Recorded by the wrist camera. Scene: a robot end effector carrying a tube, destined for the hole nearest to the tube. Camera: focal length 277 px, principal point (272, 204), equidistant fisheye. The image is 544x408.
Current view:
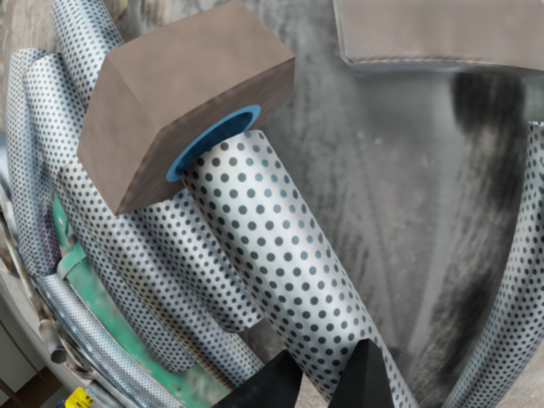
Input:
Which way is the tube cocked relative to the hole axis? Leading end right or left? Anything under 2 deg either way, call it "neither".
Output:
Right
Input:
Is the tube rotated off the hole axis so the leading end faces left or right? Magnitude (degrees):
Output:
Right, 8 deg
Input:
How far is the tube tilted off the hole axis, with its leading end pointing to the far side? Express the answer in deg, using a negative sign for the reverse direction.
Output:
+4
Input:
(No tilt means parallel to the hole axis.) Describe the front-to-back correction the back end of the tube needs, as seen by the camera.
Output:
Leaning away from the camera
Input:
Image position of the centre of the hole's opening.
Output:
(214, 144)
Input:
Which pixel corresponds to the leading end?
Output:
(222, 156)
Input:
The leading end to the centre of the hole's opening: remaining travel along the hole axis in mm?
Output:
4.6 mm
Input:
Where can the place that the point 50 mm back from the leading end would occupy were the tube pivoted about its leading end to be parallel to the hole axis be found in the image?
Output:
(309, 265)
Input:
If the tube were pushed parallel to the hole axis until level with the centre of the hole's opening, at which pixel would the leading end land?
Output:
(214, 146)
